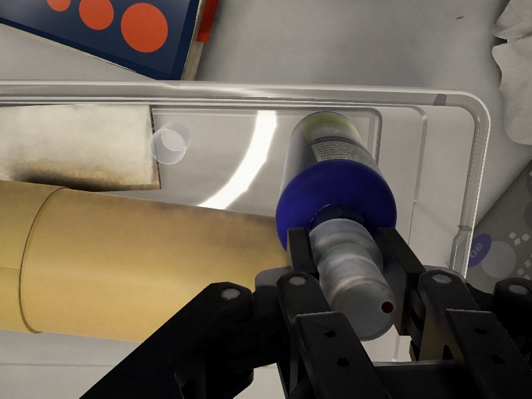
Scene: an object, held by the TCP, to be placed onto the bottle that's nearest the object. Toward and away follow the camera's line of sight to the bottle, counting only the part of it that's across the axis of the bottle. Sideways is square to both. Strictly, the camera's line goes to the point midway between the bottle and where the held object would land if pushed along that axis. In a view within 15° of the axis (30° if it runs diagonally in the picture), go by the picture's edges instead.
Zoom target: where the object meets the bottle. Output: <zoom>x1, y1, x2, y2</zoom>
<zoom>220, 180, 420, 380</zoom>
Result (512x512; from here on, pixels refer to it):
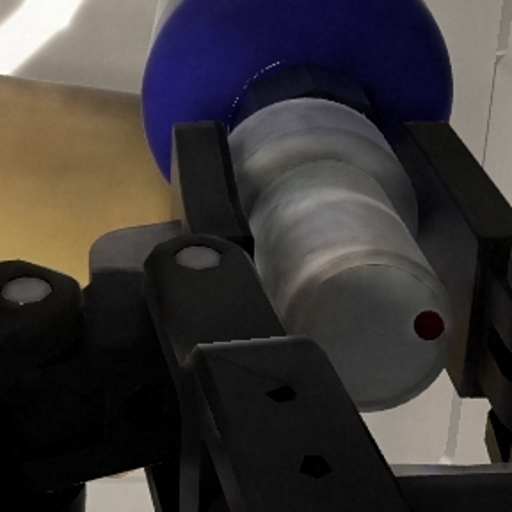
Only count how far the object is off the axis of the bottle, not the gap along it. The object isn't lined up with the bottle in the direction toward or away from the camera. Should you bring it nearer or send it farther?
Nearer
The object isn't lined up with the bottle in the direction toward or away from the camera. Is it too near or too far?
Too far
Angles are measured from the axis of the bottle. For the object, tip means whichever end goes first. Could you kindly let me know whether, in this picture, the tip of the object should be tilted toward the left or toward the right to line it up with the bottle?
The tip should be tilted toward the right.
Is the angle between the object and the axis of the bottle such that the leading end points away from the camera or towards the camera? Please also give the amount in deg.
6° away
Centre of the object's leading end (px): (302, 189)
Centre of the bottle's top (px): (316, 160)
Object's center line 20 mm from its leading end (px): (331, 239)
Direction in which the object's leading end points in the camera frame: [-0.03, -0.21, 0.98]
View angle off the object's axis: 22°
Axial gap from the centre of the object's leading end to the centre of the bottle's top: 2.2 mm
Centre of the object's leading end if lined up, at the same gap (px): (318, 166)
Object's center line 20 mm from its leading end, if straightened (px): (326, 256)
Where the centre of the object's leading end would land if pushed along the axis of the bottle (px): (300, 183)
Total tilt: 7°
